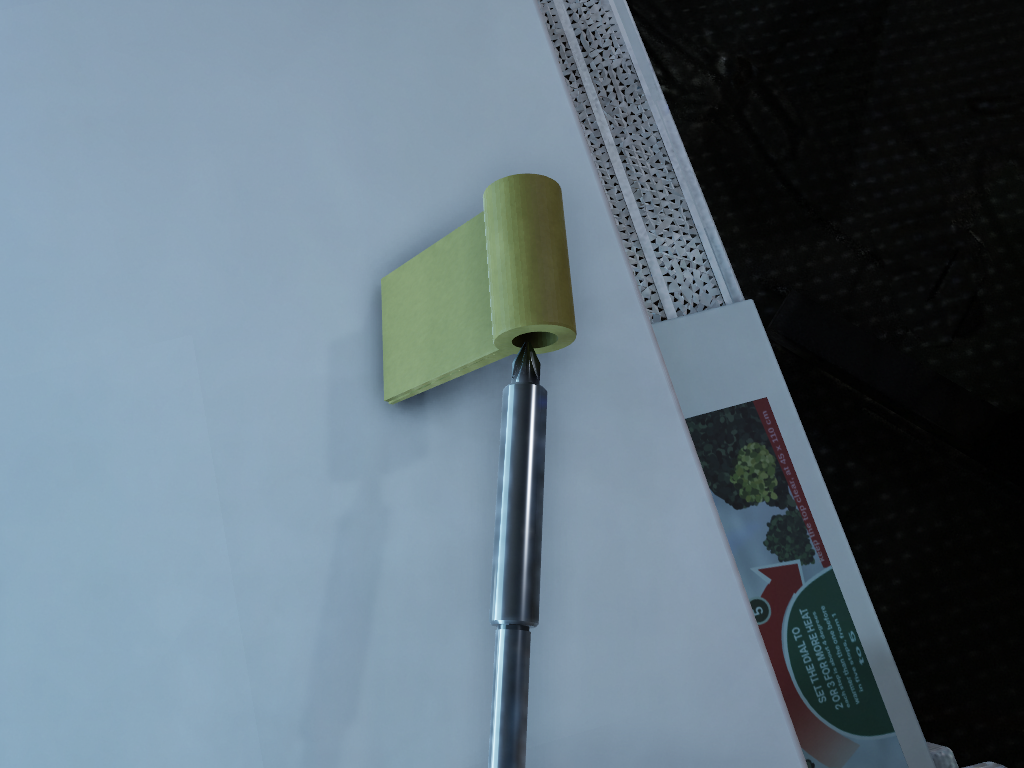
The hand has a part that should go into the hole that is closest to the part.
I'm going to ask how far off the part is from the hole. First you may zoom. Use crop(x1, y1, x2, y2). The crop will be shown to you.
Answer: crop(400, 320, 580, 500)
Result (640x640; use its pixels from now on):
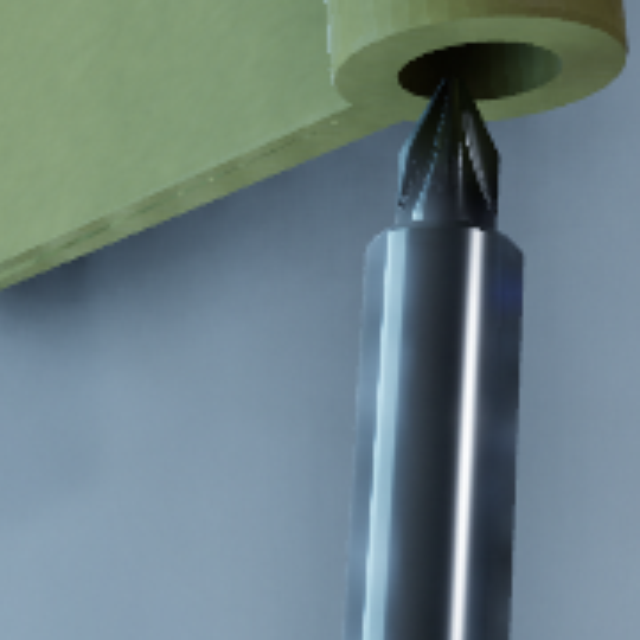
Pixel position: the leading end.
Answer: (453, 79)
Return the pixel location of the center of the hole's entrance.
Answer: (480, 72)
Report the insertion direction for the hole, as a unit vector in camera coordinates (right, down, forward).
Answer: [-0.07, -0.95, 0.31]
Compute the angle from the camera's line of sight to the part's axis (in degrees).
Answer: 65°
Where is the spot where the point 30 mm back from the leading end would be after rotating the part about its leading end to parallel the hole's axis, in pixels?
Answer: (495, 566)
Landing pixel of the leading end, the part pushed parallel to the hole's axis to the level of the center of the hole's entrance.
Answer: (453, 76)
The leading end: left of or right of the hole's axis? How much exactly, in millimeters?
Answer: Left, 1.6 mm
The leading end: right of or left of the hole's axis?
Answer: Left
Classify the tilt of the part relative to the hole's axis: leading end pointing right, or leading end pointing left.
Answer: Right
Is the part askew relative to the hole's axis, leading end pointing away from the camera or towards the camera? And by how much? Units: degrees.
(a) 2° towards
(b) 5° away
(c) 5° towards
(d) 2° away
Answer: b
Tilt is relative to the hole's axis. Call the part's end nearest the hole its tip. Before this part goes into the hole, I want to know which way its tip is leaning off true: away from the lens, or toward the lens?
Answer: Away from the lens
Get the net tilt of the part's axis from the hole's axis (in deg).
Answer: 8°
